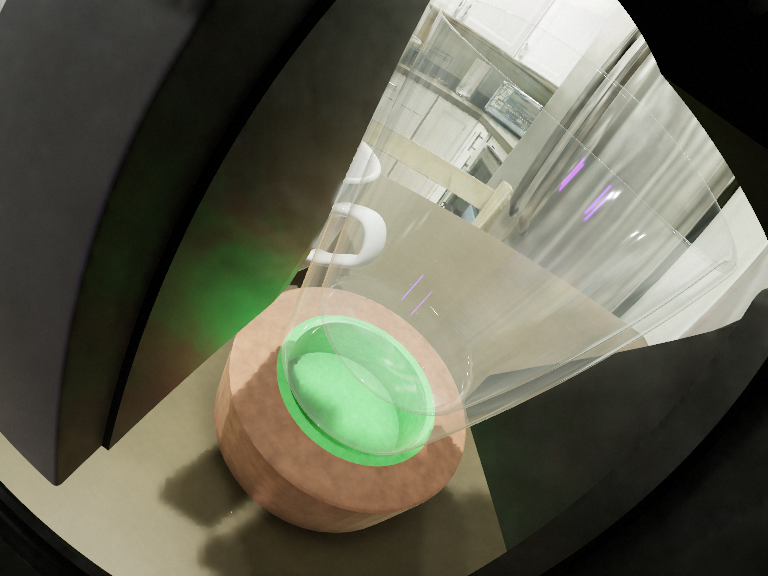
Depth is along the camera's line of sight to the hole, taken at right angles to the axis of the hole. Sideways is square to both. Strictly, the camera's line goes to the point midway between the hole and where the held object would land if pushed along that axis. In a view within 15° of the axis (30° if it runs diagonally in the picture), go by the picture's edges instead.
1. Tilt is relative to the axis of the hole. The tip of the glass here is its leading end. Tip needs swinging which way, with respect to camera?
Away from the camera.

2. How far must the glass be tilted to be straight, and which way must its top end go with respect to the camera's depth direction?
4 degrees, top end toward the camera

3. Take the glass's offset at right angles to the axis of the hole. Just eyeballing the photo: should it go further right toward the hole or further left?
It should go further right.

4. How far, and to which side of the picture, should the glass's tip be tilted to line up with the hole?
3° to the right

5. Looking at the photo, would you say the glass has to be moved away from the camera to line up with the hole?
Yes

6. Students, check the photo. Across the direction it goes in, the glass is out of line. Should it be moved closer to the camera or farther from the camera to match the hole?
Farther

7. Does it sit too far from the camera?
No.
